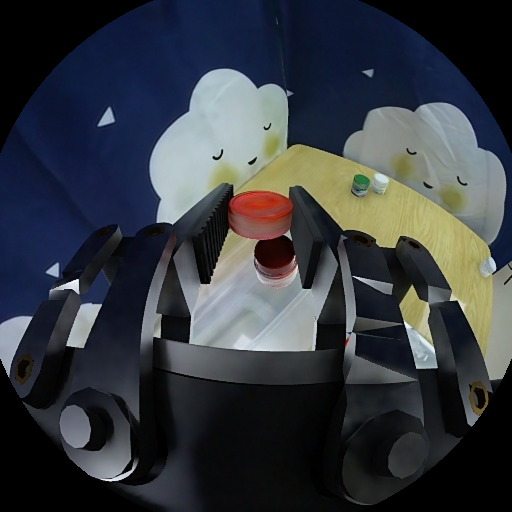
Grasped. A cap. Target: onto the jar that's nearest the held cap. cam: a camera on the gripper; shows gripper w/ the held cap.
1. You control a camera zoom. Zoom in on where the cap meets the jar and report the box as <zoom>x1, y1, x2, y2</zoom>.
<zoom>230, 160, 350, 280</zoom>
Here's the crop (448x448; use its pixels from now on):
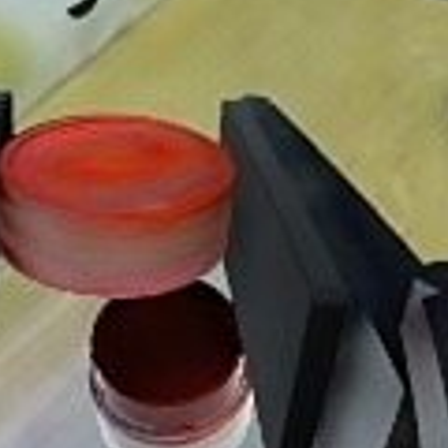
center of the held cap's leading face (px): [111, 230]
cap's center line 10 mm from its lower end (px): [113, 168]
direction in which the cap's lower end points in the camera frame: [-0.01, 0.74, 0.67]
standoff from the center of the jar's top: 31.1 mm
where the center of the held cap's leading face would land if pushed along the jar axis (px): [132, 341]
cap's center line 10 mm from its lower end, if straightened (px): [102, 182]

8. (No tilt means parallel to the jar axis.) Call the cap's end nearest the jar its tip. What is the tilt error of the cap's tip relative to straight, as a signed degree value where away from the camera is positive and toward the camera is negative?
-17.5°

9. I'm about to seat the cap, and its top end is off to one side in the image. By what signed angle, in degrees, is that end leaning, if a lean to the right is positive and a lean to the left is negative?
9.9°

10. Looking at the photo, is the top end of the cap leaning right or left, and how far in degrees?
Right, 9.9°

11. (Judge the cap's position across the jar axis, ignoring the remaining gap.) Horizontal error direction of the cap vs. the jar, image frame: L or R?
L

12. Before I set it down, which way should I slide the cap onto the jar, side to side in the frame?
Right
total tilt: 20.0°
